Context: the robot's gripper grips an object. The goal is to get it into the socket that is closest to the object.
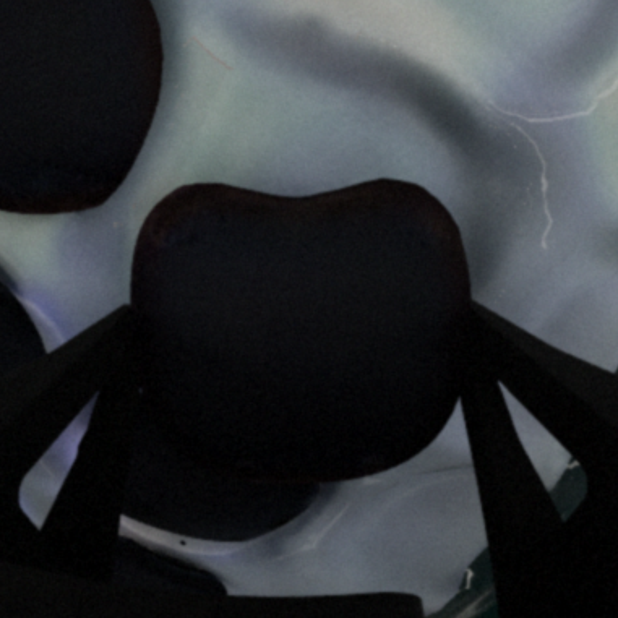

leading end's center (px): (297, 338)
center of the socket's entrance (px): (359, 255)
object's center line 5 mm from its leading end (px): (297, 347)
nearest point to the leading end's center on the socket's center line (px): (370, 292)
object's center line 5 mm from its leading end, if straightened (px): (297, 351)
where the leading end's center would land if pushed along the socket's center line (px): (297, 296)
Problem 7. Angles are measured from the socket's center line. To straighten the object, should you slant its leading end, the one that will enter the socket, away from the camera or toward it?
toward
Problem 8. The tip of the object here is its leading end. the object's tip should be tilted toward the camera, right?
yes
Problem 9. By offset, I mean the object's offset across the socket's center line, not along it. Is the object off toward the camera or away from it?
away
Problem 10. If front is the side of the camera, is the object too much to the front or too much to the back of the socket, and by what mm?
Too much to the back, 9.1 mm.
